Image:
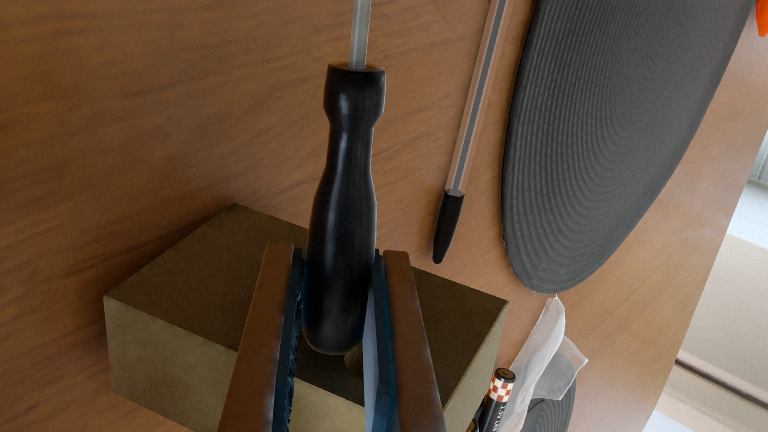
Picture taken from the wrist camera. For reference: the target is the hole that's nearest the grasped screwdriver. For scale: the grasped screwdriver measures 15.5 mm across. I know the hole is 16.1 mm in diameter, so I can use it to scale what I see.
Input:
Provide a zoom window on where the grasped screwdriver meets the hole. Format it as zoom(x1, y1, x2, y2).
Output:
zoom(180, 70, 500, 390)
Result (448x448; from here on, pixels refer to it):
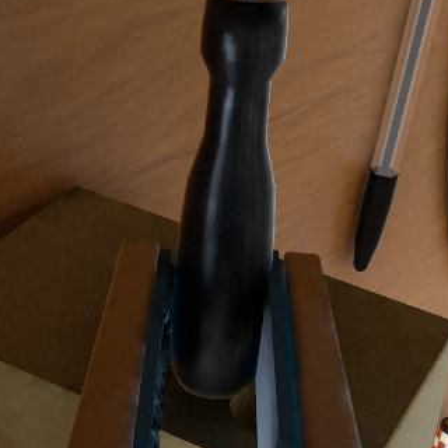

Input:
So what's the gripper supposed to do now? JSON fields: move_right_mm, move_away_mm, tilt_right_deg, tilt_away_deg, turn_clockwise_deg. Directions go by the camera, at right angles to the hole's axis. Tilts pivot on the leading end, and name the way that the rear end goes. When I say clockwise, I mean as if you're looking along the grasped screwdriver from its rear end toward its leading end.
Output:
{"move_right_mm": 11.3, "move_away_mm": -0.2, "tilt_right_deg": 1, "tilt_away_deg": -9, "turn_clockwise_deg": 0}

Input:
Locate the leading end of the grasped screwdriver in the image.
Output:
(213, 386)

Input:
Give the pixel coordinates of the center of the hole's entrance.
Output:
(278, 406)

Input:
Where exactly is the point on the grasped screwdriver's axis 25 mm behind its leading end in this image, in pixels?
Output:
(225, 250)

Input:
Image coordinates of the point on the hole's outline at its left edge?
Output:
(230, 401)

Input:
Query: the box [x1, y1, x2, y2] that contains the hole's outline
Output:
[230, 375, 325, 440]

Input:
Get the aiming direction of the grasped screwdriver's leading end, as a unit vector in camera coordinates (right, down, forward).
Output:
[-0.10, 0.92, 0.37]

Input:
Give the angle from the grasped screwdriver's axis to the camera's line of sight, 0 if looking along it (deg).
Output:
59°

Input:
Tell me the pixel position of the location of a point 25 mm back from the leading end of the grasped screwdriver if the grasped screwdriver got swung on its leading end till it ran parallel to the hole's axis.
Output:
(224, 263)

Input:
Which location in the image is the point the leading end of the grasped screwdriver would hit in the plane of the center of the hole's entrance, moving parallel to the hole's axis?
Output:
(211, 398)

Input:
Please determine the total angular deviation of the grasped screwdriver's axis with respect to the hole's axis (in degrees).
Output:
9°
